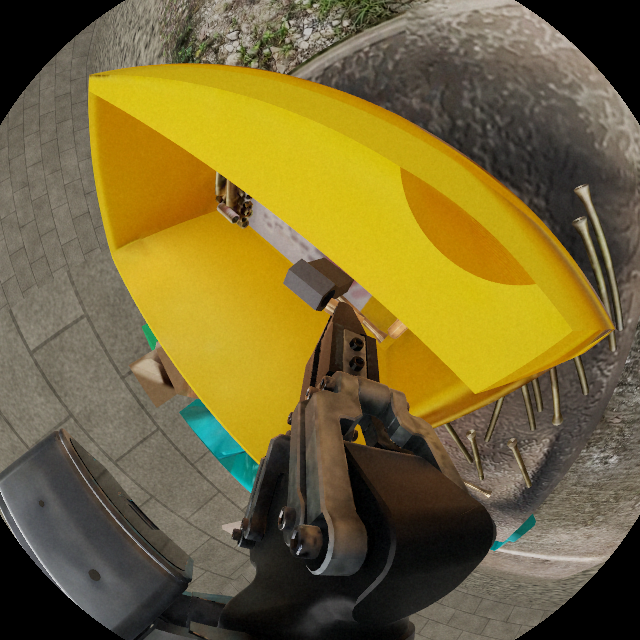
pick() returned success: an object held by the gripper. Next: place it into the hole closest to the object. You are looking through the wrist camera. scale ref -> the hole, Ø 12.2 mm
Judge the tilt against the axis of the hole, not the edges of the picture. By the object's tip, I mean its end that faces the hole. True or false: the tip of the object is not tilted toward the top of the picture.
True

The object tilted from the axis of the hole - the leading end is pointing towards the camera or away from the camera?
Towards

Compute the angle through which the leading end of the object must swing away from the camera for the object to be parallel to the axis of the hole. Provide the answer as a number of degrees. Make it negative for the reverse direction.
+12.1

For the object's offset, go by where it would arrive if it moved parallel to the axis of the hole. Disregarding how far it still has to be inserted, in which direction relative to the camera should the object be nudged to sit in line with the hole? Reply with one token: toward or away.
away

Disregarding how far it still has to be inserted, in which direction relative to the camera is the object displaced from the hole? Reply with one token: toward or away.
toward

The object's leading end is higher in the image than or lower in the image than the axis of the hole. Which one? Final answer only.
Lower

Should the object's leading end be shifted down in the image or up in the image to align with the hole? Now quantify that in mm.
2 mm up

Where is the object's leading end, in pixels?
[327, 304]

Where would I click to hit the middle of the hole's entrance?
[327, 298]

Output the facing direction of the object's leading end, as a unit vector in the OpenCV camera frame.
[-0.85, -0.53, 0.05]

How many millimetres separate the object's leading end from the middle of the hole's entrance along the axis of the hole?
3 mm

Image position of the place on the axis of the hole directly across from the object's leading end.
[331, 301]

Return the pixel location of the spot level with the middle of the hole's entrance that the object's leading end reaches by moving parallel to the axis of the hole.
[323, 300]

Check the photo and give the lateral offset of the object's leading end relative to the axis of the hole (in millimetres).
4
